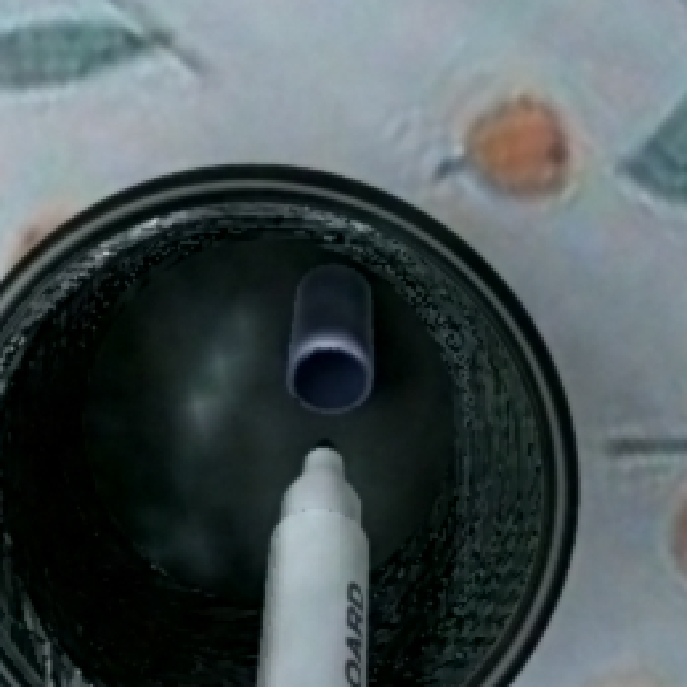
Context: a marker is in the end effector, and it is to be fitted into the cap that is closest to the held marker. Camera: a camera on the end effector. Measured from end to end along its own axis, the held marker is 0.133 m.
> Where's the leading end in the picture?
(325, 441)
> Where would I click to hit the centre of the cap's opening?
(329, 380)
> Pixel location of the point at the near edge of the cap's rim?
(331, 350)
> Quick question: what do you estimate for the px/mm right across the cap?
5.4
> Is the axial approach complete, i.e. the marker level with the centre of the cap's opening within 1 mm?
No
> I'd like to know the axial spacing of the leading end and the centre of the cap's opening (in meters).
0.0200 m
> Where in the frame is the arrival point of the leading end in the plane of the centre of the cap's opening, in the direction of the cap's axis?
(328, 373)
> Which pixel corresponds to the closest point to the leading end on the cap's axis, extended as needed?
(326, 449)
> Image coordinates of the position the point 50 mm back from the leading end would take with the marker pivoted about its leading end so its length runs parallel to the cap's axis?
(314, 660)
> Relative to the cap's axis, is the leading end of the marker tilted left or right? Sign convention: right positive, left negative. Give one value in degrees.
0
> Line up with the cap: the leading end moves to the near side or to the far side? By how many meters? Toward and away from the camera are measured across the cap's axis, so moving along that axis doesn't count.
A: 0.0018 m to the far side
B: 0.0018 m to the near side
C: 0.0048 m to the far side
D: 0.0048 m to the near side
A
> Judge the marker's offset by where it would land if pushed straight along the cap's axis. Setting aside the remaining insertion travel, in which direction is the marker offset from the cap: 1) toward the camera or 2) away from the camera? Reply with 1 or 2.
1
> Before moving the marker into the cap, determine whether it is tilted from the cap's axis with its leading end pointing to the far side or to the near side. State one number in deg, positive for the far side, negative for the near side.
0
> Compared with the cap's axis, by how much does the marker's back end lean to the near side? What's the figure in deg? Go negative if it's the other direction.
0
